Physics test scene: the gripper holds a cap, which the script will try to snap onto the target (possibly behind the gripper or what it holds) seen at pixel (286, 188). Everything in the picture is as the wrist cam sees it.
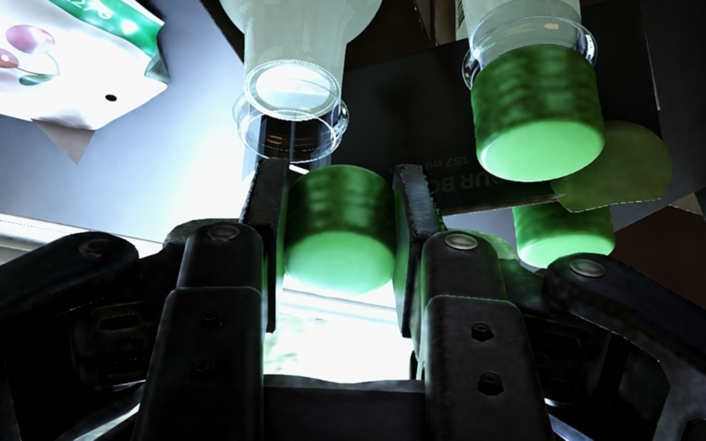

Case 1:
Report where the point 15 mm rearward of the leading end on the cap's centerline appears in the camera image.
x=340, y=255
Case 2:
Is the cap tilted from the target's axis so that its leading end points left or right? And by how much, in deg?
right, 1 degree
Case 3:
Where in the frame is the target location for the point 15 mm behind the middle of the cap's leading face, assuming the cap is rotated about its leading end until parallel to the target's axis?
x=340, y=265
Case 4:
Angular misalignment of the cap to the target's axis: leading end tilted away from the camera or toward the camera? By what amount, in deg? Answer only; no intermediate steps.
away, 15 degrees
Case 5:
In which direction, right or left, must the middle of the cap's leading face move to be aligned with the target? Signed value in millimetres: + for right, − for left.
-12.7
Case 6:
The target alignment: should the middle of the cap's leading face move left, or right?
left
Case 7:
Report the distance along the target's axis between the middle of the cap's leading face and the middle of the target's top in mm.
4.8 mm
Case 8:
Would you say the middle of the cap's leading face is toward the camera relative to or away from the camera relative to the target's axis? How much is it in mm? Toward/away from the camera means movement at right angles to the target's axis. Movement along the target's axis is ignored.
toward, 2.8 mm
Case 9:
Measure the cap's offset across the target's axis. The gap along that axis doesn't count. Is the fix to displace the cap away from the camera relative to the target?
Yes
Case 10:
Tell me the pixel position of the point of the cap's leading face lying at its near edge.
x=345, y=162
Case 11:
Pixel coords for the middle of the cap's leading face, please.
x=341, y=203
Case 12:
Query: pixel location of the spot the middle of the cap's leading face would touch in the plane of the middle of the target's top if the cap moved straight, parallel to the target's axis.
x=341, y=184
